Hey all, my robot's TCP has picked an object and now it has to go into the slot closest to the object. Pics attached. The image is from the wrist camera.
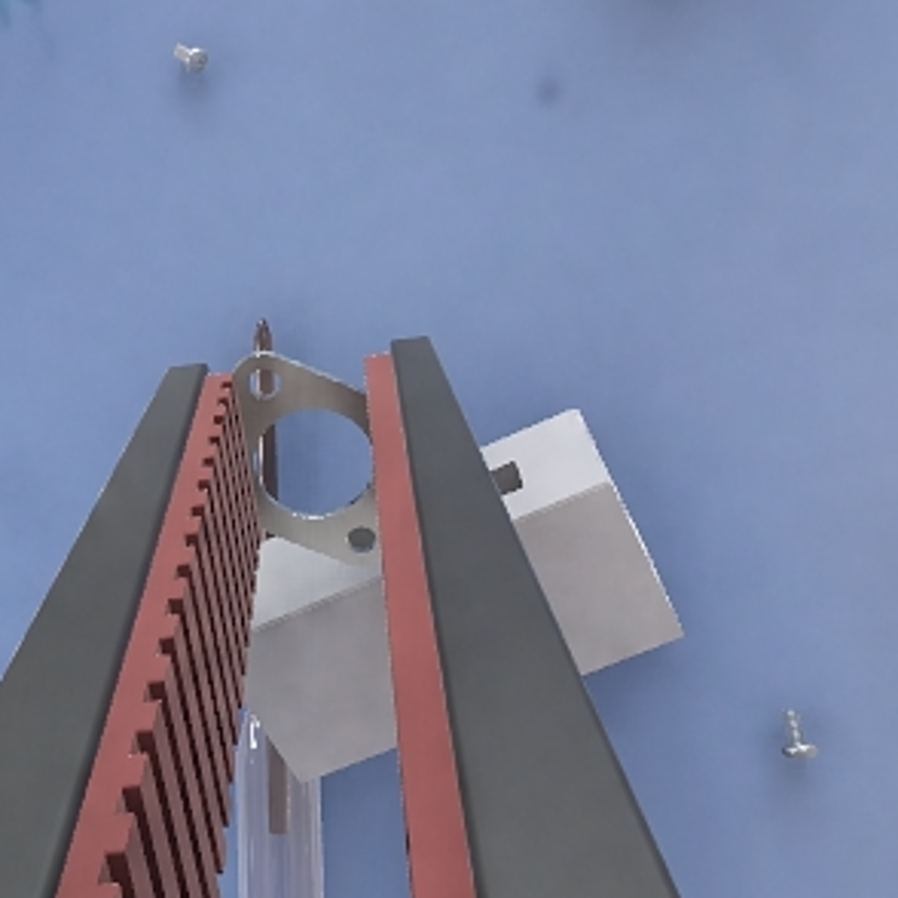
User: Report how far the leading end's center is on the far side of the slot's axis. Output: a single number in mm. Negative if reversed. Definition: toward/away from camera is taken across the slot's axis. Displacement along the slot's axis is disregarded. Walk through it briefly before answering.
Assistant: Leading end at [376, 561], slot at [426, 512]
Gap along the axis ≈ 2.9 mm
Pushed straight in, it lands at [386, 578]
Its miss has a component of 35.0 px towards the camera
Scale that way ≈ 4.83 px/mm
Offset = 35.0 / 4.83 = 7.2 mm
Final answer: -7.2
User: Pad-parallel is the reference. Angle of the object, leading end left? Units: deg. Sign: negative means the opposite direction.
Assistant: -22
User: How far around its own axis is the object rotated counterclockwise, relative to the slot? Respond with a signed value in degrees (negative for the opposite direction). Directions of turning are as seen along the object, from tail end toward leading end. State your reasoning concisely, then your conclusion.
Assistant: Across its leading end, its midline runs from [354, 571] to [398, 550]
Matched to the slot, that would run from [354, 571] to [398, 551]
So it's rolled about 2° counterclockwise
Final answer: 2
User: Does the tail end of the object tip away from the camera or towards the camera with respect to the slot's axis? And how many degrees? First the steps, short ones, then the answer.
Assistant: Leading end at [376, 561]
30 mm back along its center line: [249, 357]
If it were straight, that would be at [256, 359]
The difference has a component of 5.9 px away from the camera
At about 3.33 px/mm, that's 5.9 / 3.33 = 1.8 mm
Its tail end leans asin(1.8 / 30) = 3° that way, so its leading end points towards the camera
Final answer: 3 deg away
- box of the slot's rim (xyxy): [336, 459, 524, 566]
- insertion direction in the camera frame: [0.45, 0.84, 0.31]
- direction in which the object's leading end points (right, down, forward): [0.48, 0.84, 0.25]
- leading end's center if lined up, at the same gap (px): [417, 495]
